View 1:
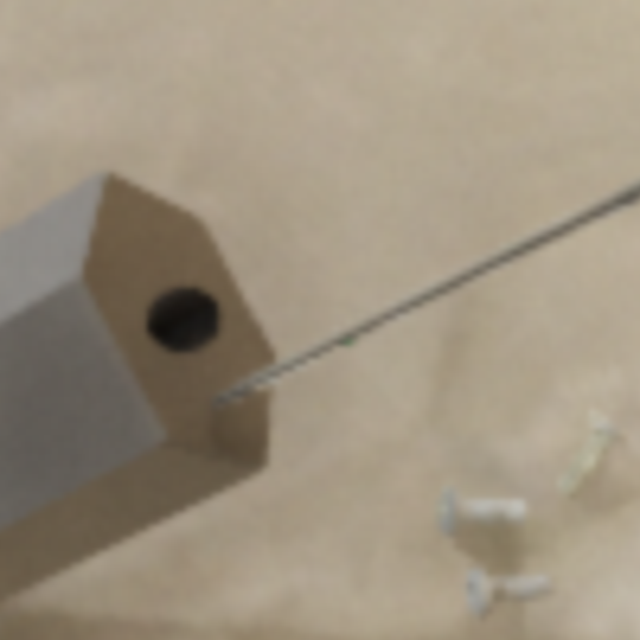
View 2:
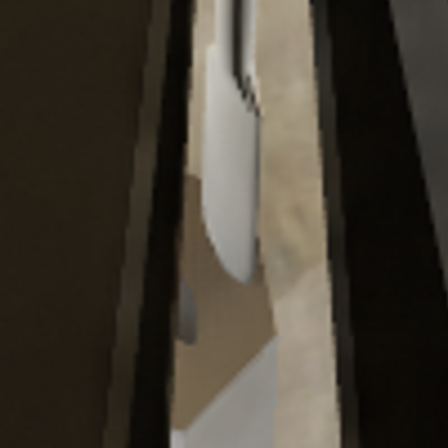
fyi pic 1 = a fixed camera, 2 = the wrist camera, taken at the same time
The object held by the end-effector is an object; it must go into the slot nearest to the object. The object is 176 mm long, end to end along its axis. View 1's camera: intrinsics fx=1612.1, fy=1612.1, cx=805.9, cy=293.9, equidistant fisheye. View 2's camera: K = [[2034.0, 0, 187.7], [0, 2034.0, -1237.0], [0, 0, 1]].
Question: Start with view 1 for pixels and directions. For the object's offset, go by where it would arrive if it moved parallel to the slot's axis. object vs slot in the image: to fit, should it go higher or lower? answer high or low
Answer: high

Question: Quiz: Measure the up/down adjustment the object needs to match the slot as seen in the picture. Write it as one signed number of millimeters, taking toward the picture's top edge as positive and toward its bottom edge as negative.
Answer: +4.8 mm

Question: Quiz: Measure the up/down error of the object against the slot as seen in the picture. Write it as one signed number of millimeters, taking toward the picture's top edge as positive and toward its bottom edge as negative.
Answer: -4.8 mm

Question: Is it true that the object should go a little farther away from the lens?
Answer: Yes

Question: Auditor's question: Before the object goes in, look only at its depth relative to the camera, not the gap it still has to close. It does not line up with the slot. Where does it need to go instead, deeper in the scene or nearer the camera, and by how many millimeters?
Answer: Deeper in the scene, 2.1 mm

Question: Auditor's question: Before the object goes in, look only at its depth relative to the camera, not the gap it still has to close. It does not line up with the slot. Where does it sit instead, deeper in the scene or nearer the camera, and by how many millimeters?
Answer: Nearer the camera, 2.1 mm
